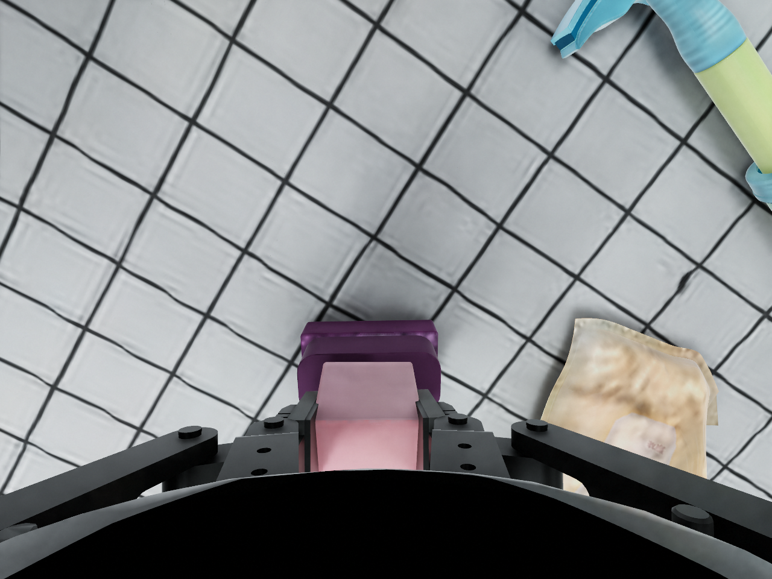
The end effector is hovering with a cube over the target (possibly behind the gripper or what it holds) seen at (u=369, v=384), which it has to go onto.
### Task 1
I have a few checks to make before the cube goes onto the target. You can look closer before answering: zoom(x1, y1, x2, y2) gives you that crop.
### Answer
zoom(210, 250, 490, 530)
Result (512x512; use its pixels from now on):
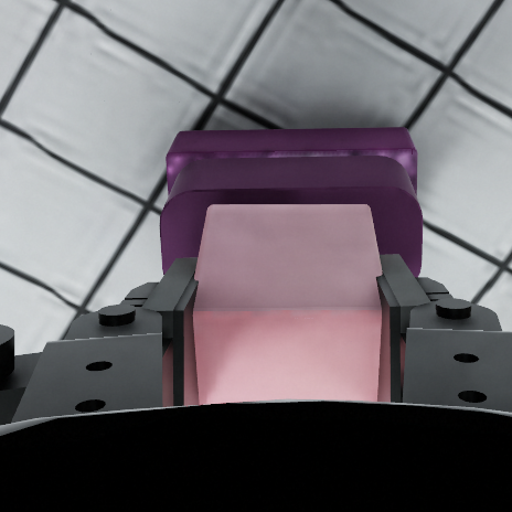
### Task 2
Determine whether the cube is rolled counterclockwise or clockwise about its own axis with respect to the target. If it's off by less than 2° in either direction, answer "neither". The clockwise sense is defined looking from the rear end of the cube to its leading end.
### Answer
neither
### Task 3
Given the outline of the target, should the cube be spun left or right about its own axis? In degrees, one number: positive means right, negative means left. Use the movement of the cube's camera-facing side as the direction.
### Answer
-1.5
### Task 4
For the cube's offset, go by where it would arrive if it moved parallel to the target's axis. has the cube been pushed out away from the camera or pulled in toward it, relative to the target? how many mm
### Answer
pulled in toward the camera, 1.6 mm
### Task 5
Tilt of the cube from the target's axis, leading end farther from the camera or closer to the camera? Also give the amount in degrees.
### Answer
7.9° closer
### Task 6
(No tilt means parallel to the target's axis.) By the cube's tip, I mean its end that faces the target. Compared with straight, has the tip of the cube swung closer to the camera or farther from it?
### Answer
closer
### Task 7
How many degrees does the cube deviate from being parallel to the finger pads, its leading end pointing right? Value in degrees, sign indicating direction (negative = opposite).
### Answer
0.0
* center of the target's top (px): [292, 245]
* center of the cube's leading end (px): [288, 267]
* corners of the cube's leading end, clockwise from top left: [207, 202], [370, 202], [363, 327], [212, 329]
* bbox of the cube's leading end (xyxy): [207, 202, 370, 329]
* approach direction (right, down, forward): [-0.03, -0.24, 0.97]
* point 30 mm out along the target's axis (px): [289, 321]
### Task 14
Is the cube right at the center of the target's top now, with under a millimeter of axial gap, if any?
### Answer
no
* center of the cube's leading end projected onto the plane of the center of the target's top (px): [290, 239]
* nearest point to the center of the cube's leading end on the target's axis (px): [291, 274]
